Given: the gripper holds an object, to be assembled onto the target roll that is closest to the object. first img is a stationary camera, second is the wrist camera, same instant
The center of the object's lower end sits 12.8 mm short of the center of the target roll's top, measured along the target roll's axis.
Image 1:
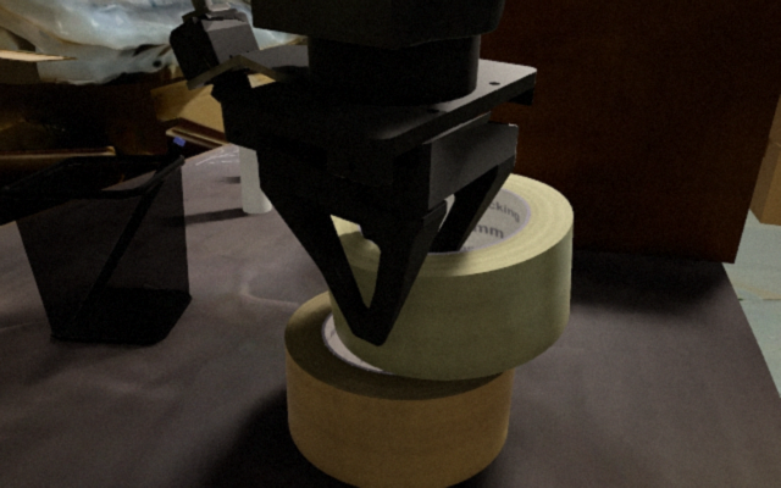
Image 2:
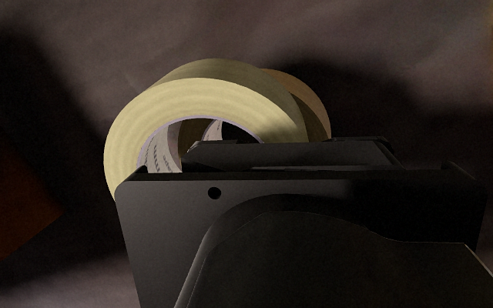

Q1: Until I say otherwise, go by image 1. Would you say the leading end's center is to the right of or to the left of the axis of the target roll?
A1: Right
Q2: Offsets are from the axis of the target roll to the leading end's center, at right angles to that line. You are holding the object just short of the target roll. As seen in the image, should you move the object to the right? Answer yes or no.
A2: No
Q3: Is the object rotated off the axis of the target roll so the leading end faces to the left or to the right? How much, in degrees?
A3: Right, 7°
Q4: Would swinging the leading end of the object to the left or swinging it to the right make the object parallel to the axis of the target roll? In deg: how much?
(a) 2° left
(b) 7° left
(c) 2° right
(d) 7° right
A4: b
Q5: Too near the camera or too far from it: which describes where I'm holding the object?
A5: Too far from it.
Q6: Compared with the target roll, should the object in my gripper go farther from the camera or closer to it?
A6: It should go closer to the camera.
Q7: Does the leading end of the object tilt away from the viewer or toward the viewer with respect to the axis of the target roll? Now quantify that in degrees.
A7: Away, 5°
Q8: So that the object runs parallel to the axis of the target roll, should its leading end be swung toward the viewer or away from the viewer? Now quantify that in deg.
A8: Toward, 5°
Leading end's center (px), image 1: [448, 303]
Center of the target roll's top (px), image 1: [401, 329]
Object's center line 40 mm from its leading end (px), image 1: [443, 229]
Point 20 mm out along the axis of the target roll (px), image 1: [402, 292]
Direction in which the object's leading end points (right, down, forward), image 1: [0.10, 0.89, 0.45]
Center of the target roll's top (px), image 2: [250, 160]
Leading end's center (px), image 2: [221, 144]
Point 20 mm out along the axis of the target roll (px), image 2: [244, 172]
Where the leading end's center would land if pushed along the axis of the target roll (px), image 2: [227, 137]
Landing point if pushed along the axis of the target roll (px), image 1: [447, 327]
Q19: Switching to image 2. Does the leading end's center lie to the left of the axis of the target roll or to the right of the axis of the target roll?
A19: Left
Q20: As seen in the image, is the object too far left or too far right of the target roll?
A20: Too far left
